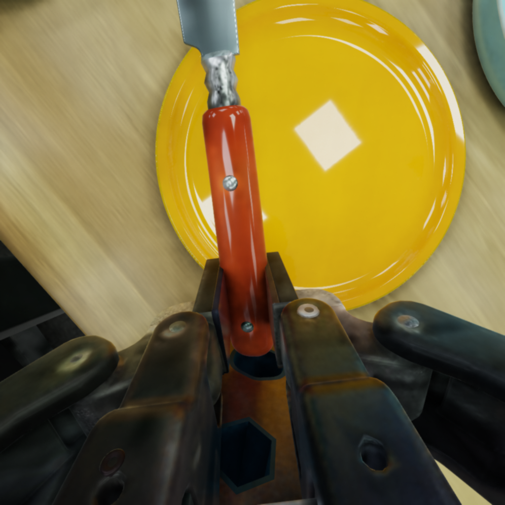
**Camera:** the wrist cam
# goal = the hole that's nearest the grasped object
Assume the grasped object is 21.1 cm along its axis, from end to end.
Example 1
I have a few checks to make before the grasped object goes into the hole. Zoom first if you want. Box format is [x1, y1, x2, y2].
[160, 190, 340, 370]
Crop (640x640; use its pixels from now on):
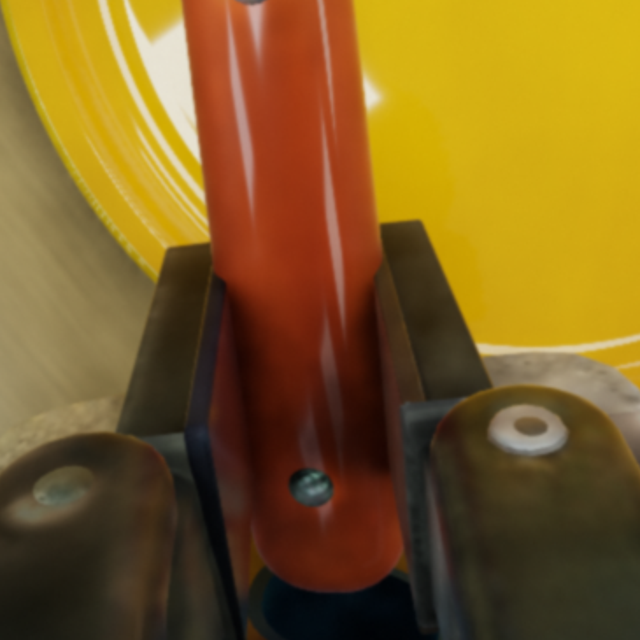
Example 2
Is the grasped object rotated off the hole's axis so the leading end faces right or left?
Right
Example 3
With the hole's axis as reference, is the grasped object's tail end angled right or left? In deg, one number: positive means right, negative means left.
-13
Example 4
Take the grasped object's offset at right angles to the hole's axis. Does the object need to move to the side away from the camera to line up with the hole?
No
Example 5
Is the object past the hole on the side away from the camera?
Yes
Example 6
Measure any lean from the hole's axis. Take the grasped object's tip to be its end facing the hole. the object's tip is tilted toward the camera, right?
no
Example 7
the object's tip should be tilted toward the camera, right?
yes
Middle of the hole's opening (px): [351, 609]
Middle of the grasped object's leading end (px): [336, 577]
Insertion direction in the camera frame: [-0.13, 0.95, 0.28]
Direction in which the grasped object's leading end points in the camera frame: [0.10, 0.94, 0.32]
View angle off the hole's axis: 50°
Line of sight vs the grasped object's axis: 49°
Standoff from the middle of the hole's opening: 2.2 mm
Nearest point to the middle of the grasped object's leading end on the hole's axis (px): [353, 593]
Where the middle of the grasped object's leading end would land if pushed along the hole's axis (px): [334, 593]
